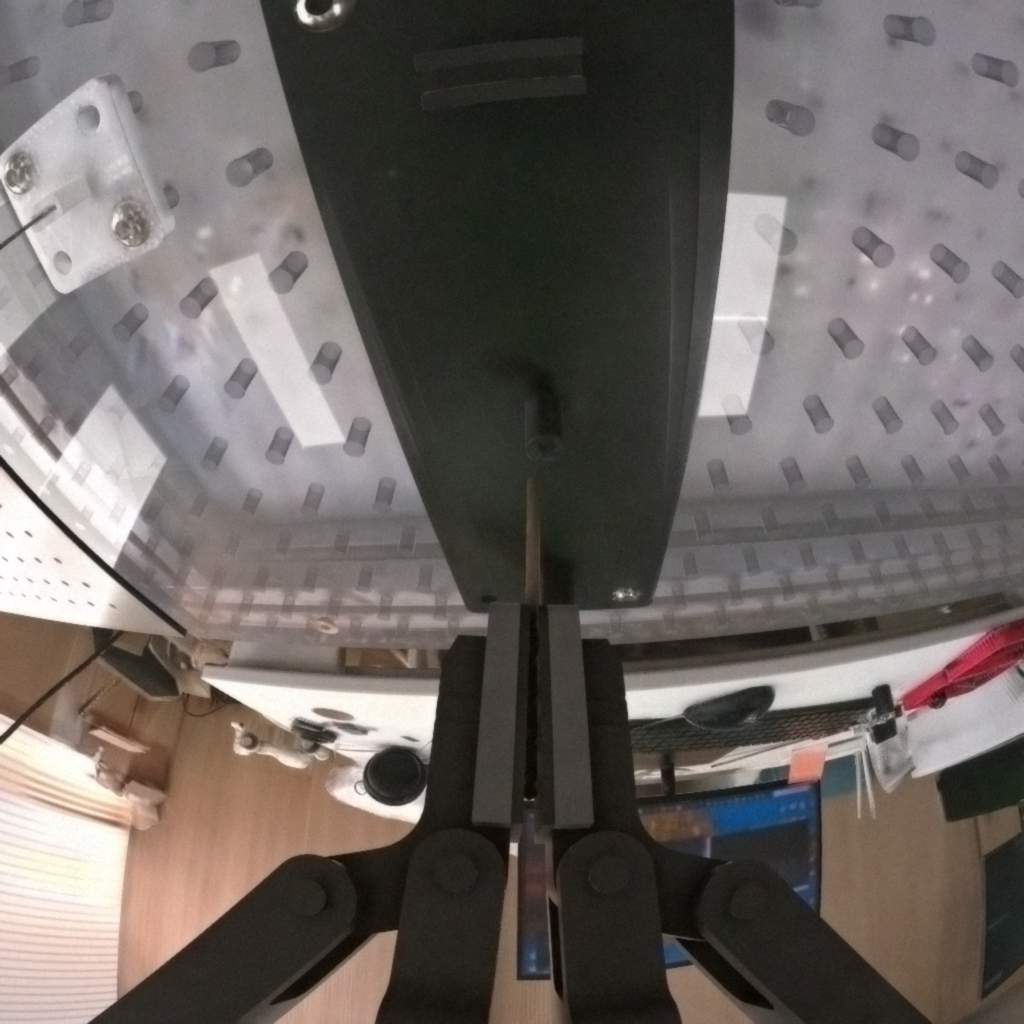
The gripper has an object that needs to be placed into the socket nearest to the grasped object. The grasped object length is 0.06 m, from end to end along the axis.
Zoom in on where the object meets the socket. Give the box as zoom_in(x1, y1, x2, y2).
zoom_in(420, 380, 630, 590)
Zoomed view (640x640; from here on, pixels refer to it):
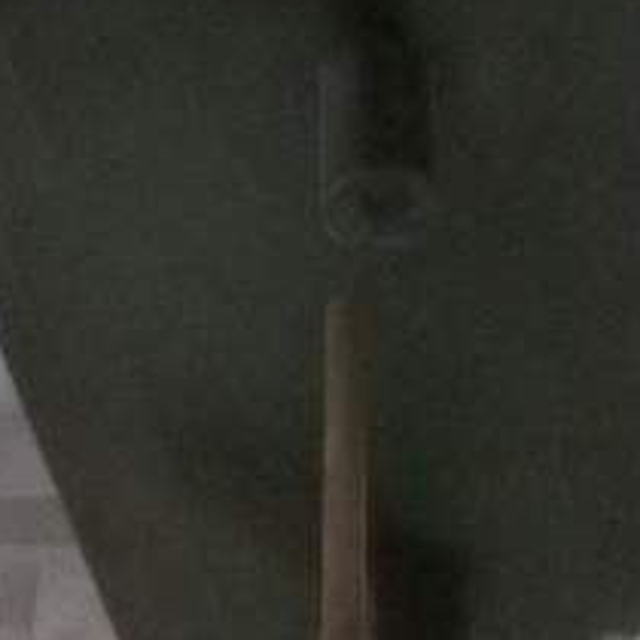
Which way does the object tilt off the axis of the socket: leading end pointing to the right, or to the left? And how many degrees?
right, 1 deg
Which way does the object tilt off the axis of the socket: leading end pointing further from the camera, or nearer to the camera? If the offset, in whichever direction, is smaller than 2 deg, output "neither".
nearer
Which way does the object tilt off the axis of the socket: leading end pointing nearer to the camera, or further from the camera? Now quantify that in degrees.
nearer, 5 deg
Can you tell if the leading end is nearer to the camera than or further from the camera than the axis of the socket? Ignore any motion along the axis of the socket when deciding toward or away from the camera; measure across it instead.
further
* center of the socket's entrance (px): (381, 213)
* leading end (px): (346, 302)
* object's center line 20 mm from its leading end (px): (344, 578)
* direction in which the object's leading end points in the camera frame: [0.03, -0.85, 0.53]
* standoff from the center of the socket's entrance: 4 mm
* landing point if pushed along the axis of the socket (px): (346, 254)
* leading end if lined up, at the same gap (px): (382, 262)
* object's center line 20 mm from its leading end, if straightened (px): (347, 563)
